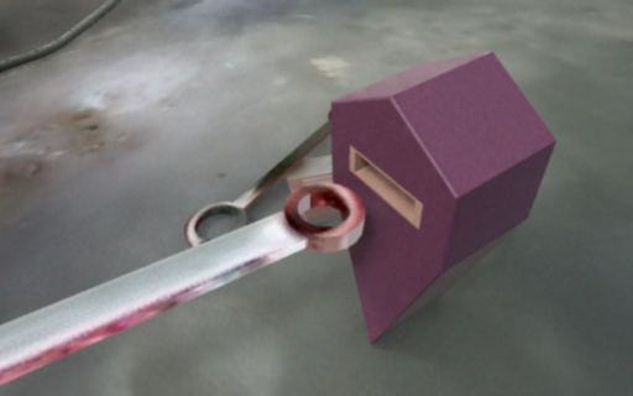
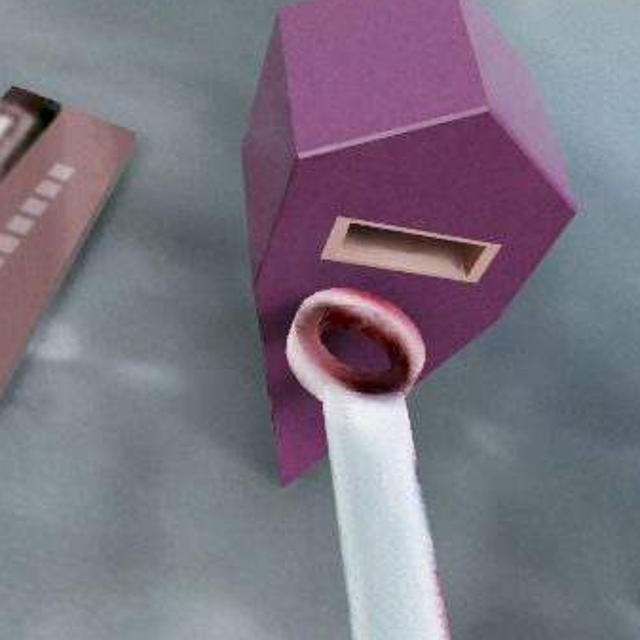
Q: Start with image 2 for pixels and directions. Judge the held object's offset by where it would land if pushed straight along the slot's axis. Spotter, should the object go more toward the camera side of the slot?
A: Yes

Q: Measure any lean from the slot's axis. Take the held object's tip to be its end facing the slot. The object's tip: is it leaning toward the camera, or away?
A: away

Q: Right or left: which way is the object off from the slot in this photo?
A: It's off to the left.

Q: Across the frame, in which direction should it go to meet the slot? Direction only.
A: right

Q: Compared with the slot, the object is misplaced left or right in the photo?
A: Left
